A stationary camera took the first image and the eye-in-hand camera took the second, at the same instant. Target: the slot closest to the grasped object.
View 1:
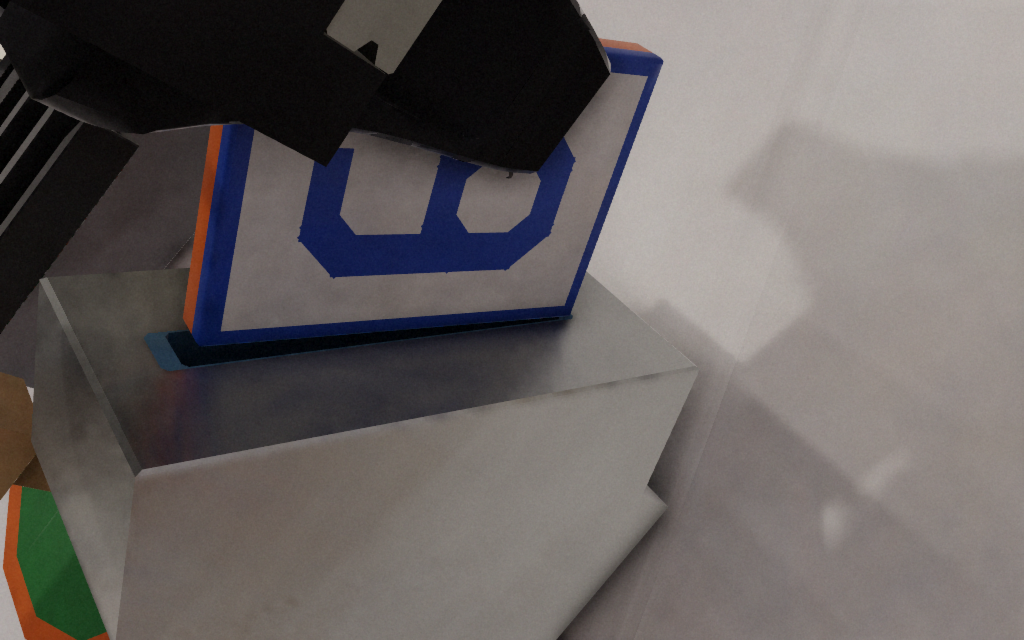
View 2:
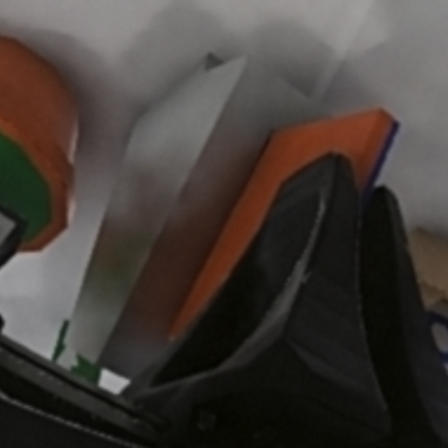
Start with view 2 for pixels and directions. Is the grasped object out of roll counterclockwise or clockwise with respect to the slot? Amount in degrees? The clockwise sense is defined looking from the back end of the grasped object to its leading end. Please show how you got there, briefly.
Across its leading end, its midline runs from [178, 342] to [283, 137]
Matched to the slot, that would run from [182, 345] to [280, 134]
So it's rolled about 2° clockwise
Answer: 2 deg clockwise
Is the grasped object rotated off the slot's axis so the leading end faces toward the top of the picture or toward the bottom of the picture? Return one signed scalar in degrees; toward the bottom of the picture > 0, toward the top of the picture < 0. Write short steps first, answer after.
Leading end at [233, 236]
10 mm back along its center line: [250, 236]
If it were straight, that would be at [250, 236]
The difference has a component of 0.4 px toward the top of the picture
At about 3.58 px/mm, that's 0.4 / 3.58 = 0.1 mm
Its back end leans asin(0.1 / 10) = 1° that way, so its leading end points toward the bottom of the picture
Answer: 1
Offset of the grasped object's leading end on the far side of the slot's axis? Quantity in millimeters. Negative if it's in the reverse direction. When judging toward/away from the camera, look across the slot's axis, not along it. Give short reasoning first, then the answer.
View 2: leading end at [233, 236], slot at [231, 245]
View 1: leading end at [397, 318], slot at [385, 325]
Let g be the gap along the axis, d the offset away from view 2's camera, and s the offset downward in view 2
s ≈ -2.9 mm
In view 2 it looks 0.3 mm out along the axis: 0.48 g + 0.88 d + 0.01 s = 0.3
In view 1 it looks 1.5 mm out along the axis: 0.85 g - 0.25 d - 0.46 s = 1.5
Solving: g = 0.3 mm, d = 0.2 mm
Answer: 0.2
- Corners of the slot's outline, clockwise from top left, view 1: [163, 333], [535, 294], [562, 318], [183, 367]
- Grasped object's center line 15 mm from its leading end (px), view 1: [418, 240]
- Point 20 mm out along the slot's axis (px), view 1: [413, 219]
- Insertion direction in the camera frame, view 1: [-0.28, 0.83, 0.49]
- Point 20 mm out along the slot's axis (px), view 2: [267, 248]
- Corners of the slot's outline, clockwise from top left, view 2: [268, 135], [289, 150], [191, 361], [167, 349]
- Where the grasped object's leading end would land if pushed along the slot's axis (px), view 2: [232, 236]
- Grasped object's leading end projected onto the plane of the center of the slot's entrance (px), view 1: [397, 320]
